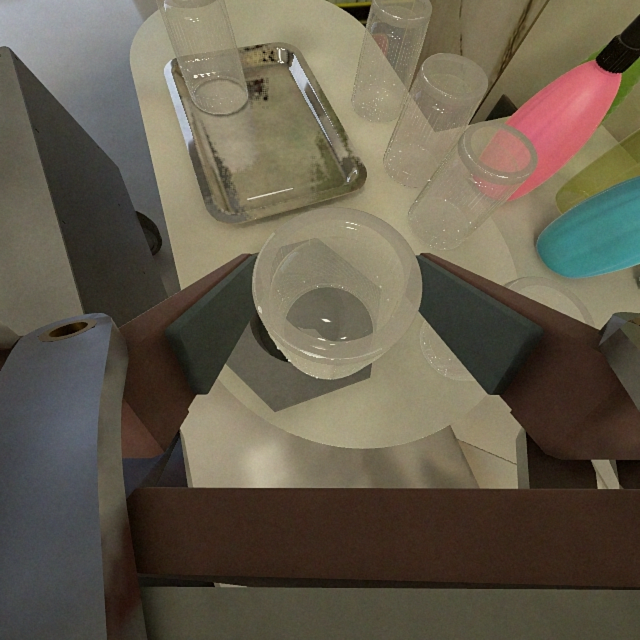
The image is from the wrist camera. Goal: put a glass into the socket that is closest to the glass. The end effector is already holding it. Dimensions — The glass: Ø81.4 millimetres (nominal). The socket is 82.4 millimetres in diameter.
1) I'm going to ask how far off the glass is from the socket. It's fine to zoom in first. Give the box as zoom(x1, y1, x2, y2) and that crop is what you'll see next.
zoom(190, 170, 480, 460)
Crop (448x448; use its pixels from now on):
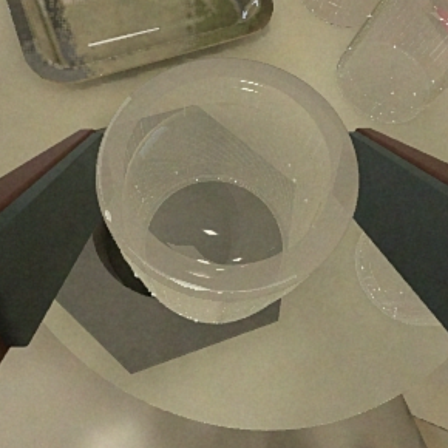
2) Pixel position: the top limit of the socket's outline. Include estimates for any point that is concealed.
(169, 156)
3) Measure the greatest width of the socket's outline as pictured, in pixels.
148
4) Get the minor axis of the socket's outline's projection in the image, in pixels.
141
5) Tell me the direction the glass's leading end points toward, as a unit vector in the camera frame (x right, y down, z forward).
[0.00, 0.27, 0.96]
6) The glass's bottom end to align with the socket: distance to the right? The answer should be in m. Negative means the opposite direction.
-0.0253
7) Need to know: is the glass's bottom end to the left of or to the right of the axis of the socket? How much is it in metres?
0.0253 m right
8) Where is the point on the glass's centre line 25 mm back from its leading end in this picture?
(215, 232)
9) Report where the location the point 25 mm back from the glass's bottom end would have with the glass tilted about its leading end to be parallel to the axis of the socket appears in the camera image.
(218, 232)
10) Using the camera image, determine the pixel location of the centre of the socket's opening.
(167, 223)
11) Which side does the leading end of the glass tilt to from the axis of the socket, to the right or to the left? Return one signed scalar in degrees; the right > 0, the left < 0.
3.5
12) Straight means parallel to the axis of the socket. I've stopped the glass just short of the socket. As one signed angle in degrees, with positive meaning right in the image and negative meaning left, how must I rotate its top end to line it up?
3.5°
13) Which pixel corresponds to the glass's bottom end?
(213, 244)
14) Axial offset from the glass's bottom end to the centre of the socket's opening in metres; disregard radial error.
Hard to tell from this far: roughly 0.0000 to 0.0170 m. A closer look would help.
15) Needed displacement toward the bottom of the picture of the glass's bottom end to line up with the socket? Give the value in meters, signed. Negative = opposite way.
-0.0133
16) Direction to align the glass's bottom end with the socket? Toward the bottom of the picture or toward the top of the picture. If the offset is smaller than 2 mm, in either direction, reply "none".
up
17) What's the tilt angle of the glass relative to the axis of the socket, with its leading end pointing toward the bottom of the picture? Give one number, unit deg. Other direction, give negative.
0.5
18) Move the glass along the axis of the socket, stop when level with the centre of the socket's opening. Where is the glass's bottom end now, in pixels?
(212, 246)
